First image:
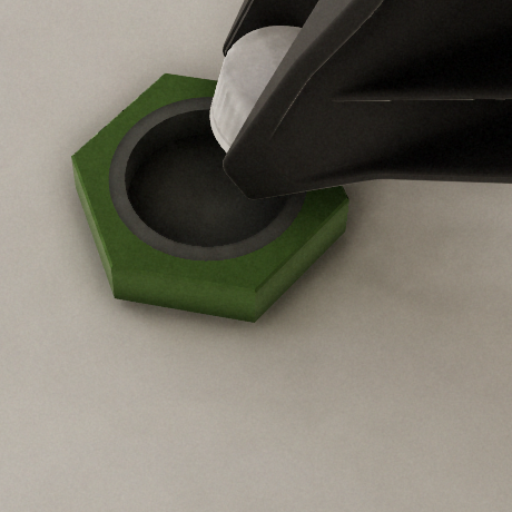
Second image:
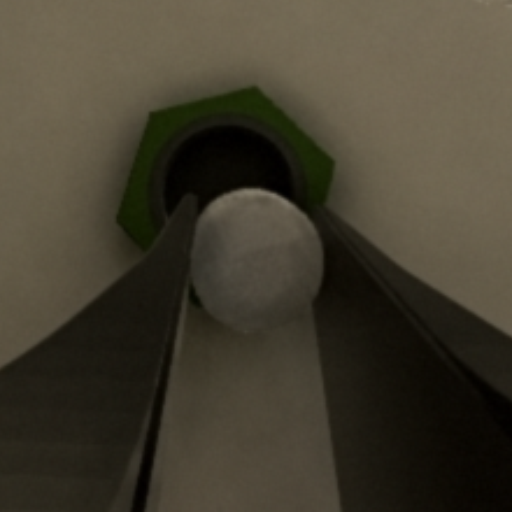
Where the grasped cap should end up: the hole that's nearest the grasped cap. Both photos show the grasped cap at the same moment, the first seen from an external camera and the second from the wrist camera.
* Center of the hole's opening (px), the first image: (207, 176)
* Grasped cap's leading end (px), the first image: (279, 123)
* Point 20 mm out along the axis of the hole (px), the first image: (207, 117)
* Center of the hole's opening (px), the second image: (227, 190)
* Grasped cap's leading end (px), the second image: (250, 250)
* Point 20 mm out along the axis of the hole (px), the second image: (228, 181)
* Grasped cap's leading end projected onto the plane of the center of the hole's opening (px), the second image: (248, 250)
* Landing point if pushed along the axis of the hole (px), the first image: (277, 151)
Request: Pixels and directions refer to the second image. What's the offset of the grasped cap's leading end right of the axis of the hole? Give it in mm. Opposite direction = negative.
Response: 5
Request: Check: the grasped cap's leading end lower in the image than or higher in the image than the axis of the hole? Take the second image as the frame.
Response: Lower
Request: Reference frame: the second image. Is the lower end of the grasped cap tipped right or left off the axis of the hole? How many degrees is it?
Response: Left, 3°
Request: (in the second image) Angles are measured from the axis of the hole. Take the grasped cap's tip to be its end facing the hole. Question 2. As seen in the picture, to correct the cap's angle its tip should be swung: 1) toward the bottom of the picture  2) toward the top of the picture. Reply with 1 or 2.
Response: 1
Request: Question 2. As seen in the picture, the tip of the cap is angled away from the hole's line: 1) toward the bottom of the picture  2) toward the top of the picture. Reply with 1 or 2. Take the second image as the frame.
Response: 2
